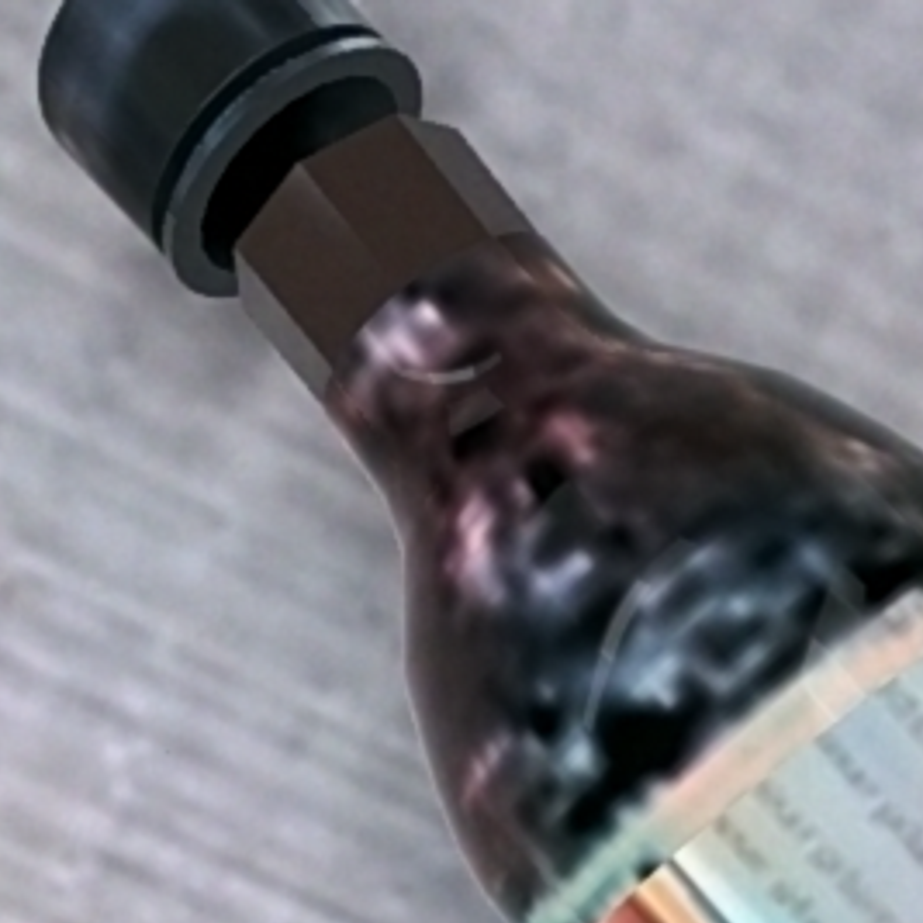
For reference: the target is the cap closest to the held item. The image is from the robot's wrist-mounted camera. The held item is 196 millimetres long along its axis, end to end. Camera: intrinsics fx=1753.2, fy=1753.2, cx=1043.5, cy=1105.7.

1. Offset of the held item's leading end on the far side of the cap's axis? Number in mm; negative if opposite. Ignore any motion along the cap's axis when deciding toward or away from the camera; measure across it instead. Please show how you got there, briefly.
Leading end at (348, 216), cap at (301, 177)
Gap along the axis ≈ 11.4 mm
Pushed straight in, it lands at (253, 114)
Its miss has a component of 78.5 px to the near side
Scale that way ≈ 5.47 px/mm
Offset = 78.5 / 5.47 = 14.4 mm
So: -14.4
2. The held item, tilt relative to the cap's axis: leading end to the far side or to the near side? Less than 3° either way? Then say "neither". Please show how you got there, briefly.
If it were straight, the held item would be seen about 67° from end-on
It's seen about 66° from end-on
Its tail end leans 67 - 66 = 1° to the near side, so its leading end points to the far side
So: neither
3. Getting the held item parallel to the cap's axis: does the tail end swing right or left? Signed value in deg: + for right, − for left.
4
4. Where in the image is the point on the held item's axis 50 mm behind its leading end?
(705, 662)
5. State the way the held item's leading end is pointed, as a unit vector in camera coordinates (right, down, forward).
[-0.62, -0.77, -0.15]
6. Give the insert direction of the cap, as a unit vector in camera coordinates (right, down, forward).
[-0.67, -0.72, -0.17]
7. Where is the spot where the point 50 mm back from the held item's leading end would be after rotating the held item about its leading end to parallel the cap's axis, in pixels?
(735, 639)
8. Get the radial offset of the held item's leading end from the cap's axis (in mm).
14.4 mm
